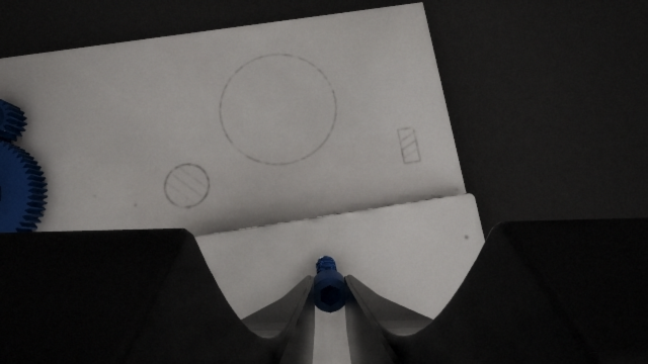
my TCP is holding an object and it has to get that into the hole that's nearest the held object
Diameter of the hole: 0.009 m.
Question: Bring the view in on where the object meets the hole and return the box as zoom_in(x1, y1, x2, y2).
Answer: zoom_in(250, 210, 360, 320)
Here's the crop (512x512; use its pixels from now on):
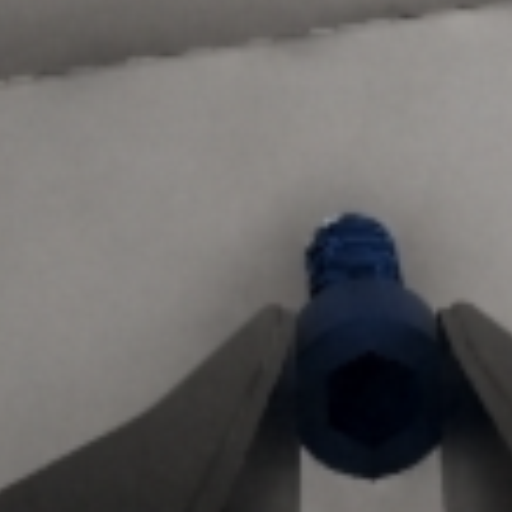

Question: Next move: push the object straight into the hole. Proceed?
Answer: Not yet. Swing the object's rear end 18 degrees toward the top of the picture, pivoting on its leading end. Shift the object 1.1 mm toward the bottom of the picture. Then slide it straight in.
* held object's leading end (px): [351, 256]
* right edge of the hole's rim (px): [396, 261]
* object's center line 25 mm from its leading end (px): [368, 380]
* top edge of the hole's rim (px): [350, 213]
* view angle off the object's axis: 21 degrees
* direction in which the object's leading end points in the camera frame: [-0.05, -0.14, 0.99]
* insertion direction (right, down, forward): [-0.02, 0.17, 0.98]
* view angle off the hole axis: 3 degrees
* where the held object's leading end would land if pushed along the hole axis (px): [348, 249]
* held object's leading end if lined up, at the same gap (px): [354, 270]
